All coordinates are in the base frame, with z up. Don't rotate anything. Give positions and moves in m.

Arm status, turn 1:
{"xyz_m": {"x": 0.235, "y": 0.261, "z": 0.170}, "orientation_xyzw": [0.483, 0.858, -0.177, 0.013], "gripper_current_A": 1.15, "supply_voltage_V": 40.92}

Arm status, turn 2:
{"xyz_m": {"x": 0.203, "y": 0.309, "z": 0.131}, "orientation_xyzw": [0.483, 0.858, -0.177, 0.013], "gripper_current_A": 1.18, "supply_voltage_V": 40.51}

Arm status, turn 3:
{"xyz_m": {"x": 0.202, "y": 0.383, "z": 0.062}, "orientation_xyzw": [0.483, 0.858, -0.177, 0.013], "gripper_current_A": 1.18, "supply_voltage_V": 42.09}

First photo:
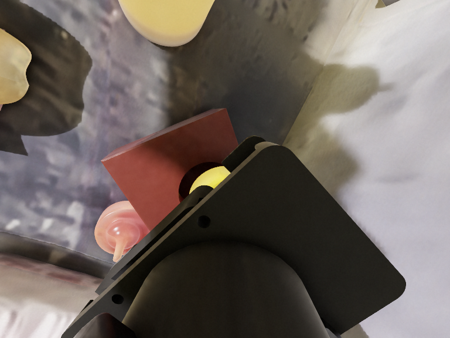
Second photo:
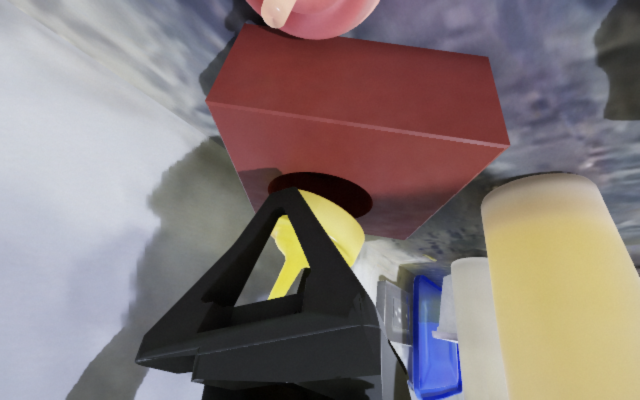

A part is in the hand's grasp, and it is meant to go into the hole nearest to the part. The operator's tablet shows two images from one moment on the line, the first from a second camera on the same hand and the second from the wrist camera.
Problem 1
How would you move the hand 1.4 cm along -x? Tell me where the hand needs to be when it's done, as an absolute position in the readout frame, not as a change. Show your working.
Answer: Now at {"x": 0.202, "y": 0.383, "z": 0.062}
Move by {"x": -0.014, "y": 0.000, "z": 0.000}
x: 0.202 - 0.014 = 0.188
y: 0.383 + 0.000 = 0.383
z: 0.062 + 0.000 = 0.062
So: {"x": 0.188, "y": 0.383, "z": 0.062}
